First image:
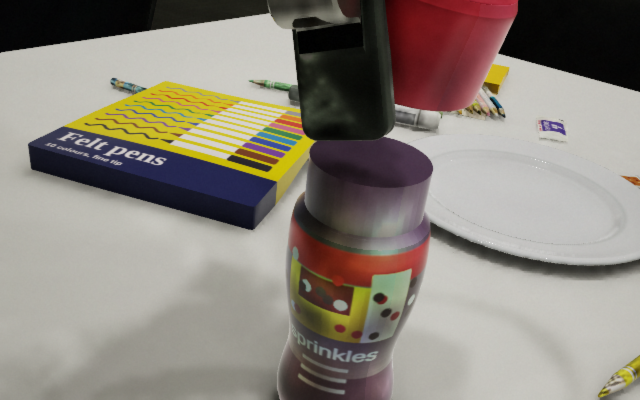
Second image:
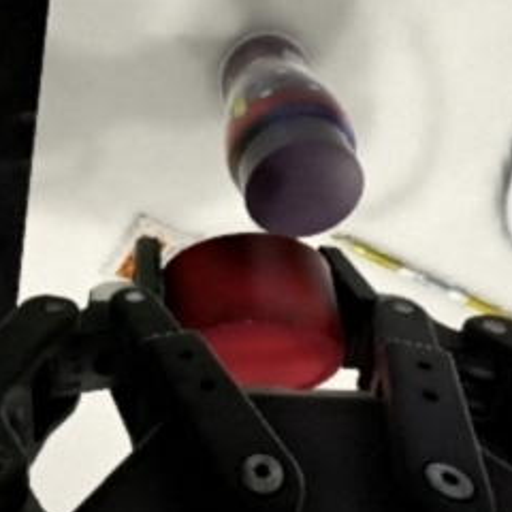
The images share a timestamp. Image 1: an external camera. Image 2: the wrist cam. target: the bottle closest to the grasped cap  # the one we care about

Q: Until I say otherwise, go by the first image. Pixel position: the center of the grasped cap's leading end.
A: (386, 62)
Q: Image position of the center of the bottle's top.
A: (371, 157)
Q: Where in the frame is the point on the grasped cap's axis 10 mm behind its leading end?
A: (400, 27)
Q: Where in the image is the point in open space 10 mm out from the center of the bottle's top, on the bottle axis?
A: (376, 129)
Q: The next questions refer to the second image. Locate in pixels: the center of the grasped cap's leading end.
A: (241, 284)
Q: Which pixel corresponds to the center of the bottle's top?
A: (303, 193)
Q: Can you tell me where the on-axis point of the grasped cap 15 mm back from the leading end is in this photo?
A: (244, 327)
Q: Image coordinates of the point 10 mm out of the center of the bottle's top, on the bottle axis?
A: (309, 209)
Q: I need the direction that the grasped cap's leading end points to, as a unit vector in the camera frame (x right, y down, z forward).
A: [0.05, -0.77, 0.64]
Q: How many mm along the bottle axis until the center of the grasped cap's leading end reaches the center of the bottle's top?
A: 39.7 mm
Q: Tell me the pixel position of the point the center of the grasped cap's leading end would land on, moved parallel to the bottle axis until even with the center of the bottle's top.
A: (229, 209)
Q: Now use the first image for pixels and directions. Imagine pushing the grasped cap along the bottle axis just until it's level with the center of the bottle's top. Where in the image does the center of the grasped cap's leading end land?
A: (365, 193)
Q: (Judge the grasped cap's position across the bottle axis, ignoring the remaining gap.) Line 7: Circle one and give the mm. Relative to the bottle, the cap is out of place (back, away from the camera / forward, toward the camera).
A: Forward, toward the camera, 26.8 mm
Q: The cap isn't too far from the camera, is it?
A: No, it isn't.
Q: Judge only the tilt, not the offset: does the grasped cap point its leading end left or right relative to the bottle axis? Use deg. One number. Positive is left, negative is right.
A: 11.1
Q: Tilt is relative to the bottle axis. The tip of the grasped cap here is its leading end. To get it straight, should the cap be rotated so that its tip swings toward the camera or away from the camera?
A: Toward the camera
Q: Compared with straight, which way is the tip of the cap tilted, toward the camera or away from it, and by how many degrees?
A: Away from the camera, 4.5°
